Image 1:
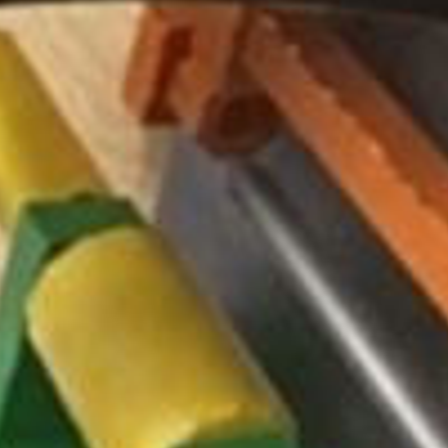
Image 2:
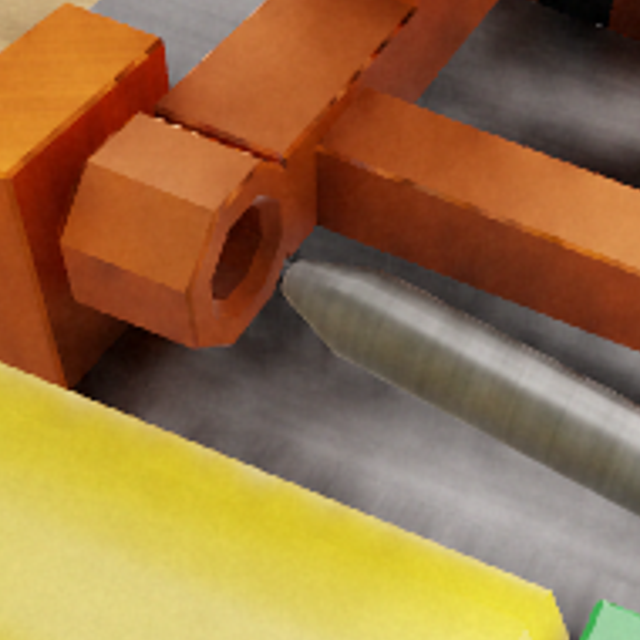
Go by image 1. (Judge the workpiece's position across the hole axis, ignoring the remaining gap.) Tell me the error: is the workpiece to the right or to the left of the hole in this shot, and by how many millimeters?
To the left, 4.4 millimeters
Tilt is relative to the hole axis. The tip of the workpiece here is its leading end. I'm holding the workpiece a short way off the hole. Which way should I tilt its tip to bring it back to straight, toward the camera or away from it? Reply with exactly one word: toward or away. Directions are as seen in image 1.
away
